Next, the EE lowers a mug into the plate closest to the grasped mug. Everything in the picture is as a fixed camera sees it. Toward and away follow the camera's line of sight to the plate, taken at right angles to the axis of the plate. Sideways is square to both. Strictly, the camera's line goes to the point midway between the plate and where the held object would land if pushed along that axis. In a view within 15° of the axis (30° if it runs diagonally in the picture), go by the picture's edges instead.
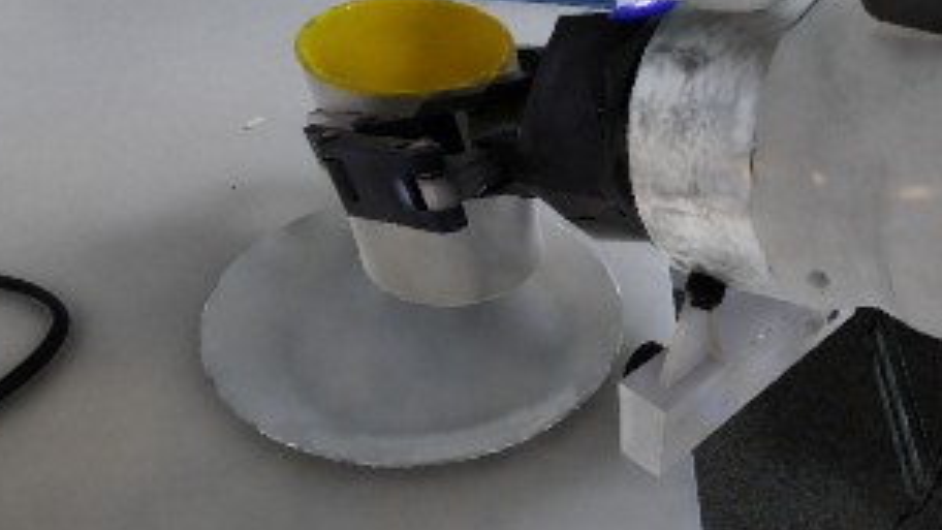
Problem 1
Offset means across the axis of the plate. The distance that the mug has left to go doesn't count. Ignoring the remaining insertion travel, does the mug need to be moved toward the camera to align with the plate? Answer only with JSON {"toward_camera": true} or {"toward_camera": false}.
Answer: {"toward_camera": true}
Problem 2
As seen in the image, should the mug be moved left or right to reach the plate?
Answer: Left
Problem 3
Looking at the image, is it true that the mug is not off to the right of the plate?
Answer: No
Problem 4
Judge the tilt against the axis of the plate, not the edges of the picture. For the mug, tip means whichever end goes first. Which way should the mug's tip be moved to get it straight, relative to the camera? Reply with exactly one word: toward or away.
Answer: away
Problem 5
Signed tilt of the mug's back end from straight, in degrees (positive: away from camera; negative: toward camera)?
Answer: +2°
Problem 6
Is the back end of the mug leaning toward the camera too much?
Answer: No
